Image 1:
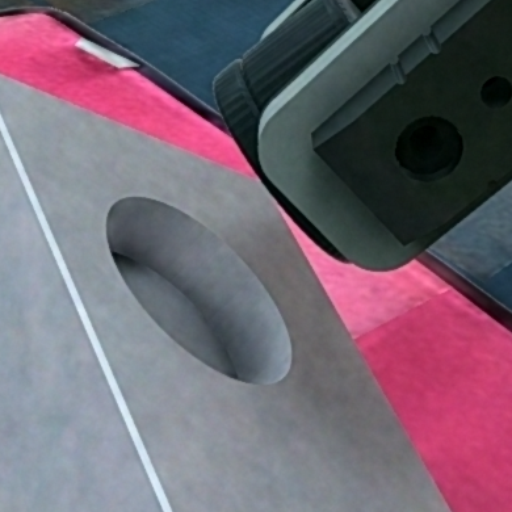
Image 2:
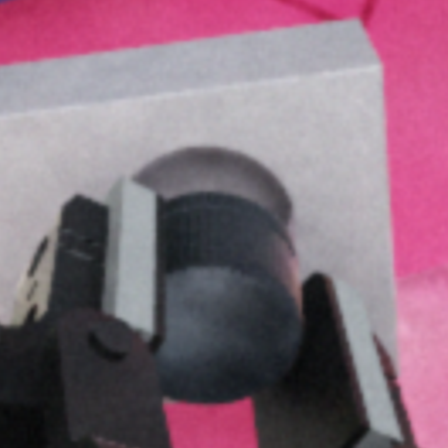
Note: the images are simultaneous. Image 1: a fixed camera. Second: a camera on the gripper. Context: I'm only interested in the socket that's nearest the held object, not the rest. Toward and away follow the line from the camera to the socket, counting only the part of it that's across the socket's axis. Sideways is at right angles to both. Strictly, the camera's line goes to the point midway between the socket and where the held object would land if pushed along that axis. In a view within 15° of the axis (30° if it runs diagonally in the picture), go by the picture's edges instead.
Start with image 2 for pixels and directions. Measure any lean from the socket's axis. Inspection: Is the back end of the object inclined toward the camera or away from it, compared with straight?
The back end is inclined 10° away from the camera.
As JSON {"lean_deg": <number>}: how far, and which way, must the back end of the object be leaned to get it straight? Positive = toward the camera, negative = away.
{"lean_deg": 10}
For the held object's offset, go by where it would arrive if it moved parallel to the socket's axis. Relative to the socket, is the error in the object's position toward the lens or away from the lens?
Toward the lens
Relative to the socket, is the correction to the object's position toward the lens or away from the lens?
Away from the lens
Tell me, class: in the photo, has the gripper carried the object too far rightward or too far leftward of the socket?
It has carried it too far rightward.
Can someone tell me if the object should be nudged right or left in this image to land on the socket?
It should be nudged left.
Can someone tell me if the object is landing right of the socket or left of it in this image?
It's landing right of it.
